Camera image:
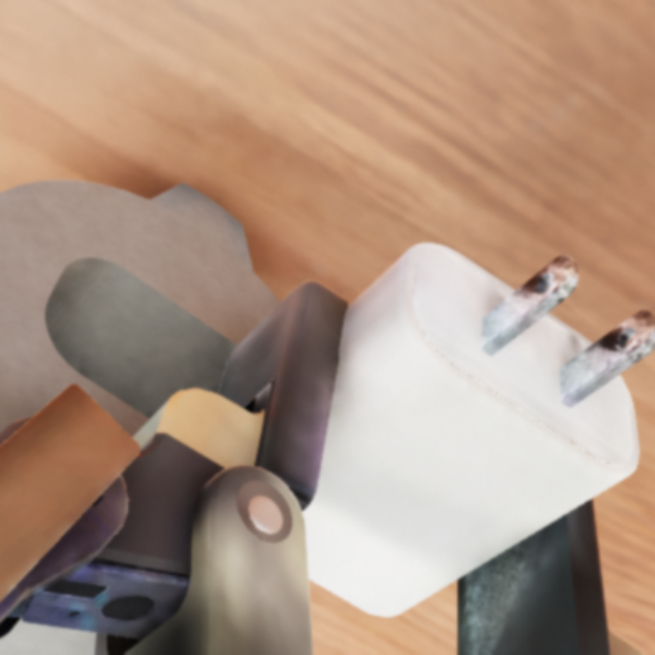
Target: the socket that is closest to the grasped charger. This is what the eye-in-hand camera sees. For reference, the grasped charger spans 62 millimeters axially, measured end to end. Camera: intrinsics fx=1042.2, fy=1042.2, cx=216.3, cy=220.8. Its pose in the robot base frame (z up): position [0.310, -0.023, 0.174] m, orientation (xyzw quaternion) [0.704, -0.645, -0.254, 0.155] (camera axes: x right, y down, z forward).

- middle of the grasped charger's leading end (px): (314, 513)
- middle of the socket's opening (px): (163, 357)
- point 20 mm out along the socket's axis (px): (236, 283)
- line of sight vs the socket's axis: 50.9°
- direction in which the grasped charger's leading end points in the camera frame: [-0.52, 0.60, 0.61]
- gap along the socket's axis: 2.4 mm
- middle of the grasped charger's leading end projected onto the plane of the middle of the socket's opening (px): (305, 520)
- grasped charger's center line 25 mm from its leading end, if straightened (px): (424, 429)
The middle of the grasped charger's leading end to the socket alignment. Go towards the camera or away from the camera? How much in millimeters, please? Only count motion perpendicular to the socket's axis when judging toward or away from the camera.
0.5 mm towards
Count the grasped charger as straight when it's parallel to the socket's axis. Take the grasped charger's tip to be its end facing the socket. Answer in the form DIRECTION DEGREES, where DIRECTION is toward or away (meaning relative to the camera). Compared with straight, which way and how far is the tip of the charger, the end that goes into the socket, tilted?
away 5.8
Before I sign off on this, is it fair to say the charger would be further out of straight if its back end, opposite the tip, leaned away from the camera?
No
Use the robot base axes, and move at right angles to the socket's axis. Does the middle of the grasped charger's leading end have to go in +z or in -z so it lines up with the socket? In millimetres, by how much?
14.2 mm -z
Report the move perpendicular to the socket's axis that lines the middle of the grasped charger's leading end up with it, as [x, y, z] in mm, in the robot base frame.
[16.9, 25.6, -14.2]
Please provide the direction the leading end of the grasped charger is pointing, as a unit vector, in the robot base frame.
[-0.86, 0.50, -0.09]
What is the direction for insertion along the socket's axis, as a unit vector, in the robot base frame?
[-0.84, 0.55, 0.00]
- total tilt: 5.8°
